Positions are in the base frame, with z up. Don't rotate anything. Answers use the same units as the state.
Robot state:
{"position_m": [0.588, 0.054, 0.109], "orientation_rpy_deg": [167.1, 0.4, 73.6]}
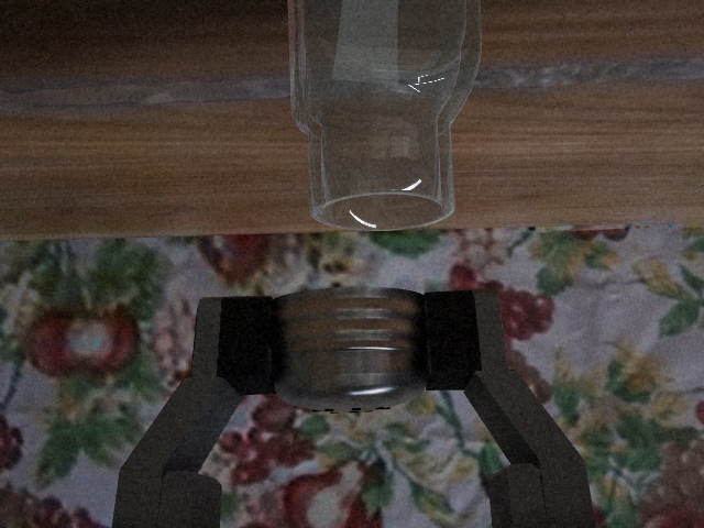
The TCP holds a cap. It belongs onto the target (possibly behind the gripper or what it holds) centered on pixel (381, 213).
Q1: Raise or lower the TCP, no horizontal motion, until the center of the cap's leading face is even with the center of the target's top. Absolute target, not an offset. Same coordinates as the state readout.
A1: [0.588, 0.054, 0.091]
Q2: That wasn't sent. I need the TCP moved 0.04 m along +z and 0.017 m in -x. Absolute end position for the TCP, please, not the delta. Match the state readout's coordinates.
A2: [0.571, 0.054, 0.149]
